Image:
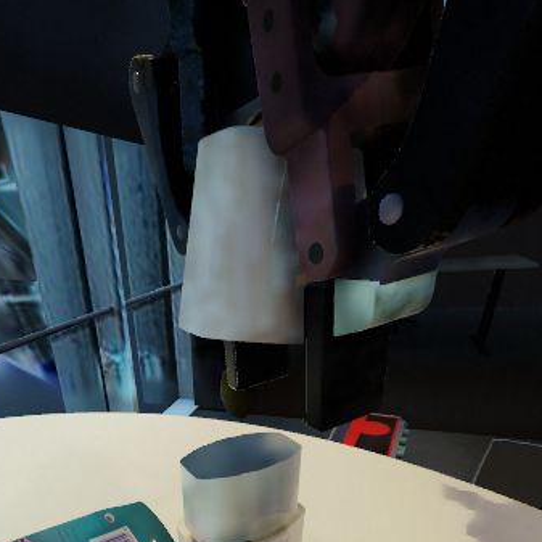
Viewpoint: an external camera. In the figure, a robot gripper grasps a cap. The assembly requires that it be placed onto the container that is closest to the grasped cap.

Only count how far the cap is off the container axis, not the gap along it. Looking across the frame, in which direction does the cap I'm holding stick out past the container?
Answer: To the right.

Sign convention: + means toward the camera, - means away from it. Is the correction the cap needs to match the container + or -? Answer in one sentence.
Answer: The correction is +.

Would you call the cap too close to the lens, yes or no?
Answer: No

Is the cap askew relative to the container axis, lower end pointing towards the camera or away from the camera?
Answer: towards

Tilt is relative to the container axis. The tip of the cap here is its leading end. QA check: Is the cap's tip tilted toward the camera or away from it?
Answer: The tip is tilted 4° toward the camera.

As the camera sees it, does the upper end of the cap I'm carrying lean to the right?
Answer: Yes

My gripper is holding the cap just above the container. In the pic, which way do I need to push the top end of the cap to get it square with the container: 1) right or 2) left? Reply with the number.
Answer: 2

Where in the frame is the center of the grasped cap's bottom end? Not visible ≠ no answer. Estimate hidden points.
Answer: [258, 333]

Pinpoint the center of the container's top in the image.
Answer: [241, 452]

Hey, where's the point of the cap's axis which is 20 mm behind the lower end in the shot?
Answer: [273, 255]

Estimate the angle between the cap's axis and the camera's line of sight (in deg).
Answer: 82

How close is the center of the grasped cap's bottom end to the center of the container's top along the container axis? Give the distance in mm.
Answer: 38 mm

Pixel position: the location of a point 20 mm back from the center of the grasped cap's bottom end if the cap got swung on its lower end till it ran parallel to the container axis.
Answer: [259, 256]

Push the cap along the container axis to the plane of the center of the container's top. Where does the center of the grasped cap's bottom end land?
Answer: [257, 449]
